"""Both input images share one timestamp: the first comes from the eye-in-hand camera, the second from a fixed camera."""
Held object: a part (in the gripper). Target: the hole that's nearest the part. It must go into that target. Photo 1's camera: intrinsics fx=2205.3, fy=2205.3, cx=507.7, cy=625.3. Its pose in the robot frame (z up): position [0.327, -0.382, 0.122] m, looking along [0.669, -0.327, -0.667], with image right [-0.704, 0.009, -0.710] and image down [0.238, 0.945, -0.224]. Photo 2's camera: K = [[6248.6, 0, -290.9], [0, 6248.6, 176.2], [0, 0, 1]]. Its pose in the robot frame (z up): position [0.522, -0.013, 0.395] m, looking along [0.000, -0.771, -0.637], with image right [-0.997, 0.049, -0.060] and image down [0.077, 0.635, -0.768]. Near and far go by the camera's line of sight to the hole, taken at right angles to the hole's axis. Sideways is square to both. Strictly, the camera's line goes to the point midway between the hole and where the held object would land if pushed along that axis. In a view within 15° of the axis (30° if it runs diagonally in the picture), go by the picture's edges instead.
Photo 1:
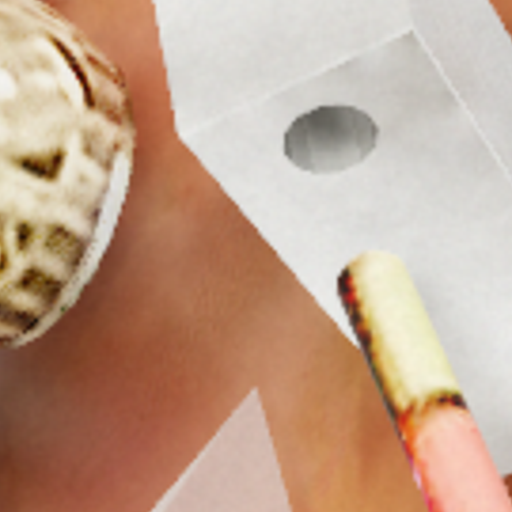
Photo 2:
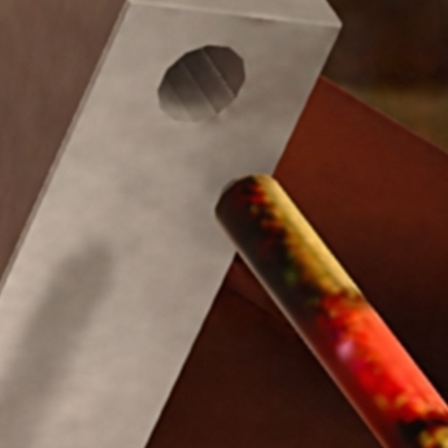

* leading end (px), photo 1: x=365, y=267
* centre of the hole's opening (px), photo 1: x=330, y=139
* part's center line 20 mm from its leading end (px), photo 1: x=435, y=426
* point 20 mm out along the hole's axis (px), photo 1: x=365, y=296
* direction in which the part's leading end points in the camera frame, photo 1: [-0.35, -0.80, 0.48]
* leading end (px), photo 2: x=238, y=192
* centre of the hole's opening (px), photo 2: x=201, y=83
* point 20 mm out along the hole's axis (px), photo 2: x=280, y=202
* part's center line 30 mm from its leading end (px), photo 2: x=390, y=392
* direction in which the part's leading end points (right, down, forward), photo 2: [-0.43, -0.64, 0.64]
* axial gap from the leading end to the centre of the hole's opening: 13.8 mm
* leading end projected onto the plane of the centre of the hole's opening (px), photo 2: x=185, y=111
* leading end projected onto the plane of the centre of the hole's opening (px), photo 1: x=341, y=161
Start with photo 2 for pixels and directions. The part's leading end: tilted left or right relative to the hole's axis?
left
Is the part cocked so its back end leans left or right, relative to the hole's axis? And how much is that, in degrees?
right, 3°
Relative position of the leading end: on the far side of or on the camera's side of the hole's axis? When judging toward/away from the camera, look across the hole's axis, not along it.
far side
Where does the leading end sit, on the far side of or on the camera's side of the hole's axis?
far side
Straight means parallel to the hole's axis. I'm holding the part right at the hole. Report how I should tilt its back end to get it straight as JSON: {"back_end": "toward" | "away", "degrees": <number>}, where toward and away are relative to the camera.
{"back_end": "toward", "degrees": 8}
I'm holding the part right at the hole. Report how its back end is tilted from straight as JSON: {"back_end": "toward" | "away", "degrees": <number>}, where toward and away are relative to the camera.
{"back_end": "away", "degrees": 8}
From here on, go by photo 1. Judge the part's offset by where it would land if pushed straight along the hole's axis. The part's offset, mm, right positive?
0.6 mm
